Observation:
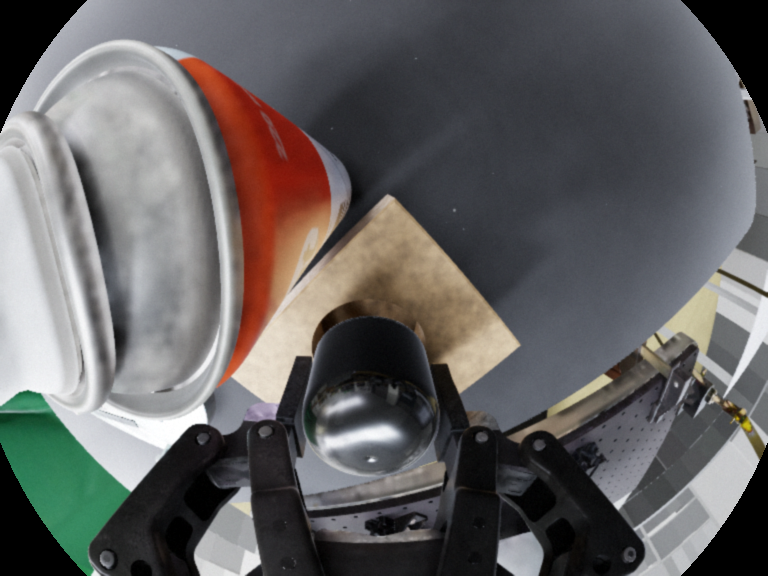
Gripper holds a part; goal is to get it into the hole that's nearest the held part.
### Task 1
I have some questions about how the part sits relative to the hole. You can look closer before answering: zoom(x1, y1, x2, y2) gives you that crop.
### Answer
zoom(210, 240, 480, 510)
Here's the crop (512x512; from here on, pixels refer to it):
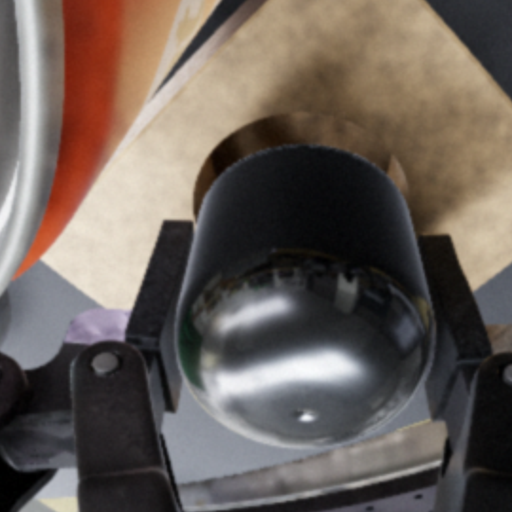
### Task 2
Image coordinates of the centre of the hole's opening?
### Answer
(301, 212)
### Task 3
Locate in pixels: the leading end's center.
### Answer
(304, 237)
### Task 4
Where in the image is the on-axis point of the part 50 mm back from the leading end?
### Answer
(304, 405)
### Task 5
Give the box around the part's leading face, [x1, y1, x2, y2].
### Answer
[199, 143, 410, 311]
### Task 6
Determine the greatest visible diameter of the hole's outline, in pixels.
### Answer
217 px
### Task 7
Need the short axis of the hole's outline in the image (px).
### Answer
180 px
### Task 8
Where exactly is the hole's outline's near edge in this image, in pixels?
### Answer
(300, 112)
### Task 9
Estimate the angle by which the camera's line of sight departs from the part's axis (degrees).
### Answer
37.8°
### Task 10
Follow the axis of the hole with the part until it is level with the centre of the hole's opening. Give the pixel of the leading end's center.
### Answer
(304, 225)
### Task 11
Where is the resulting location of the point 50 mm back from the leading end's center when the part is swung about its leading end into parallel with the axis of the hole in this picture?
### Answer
(308, 400)
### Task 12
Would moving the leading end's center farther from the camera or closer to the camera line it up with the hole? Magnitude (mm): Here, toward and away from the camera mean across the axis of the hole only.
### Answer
closer, 3.9 mm
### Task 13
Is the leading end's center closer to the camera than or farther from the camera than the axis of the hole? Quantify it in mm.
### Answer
farther, 3.9 mm
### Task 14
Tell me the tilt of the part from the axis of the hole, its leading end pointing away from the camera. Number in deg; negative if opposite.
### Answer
-1.5
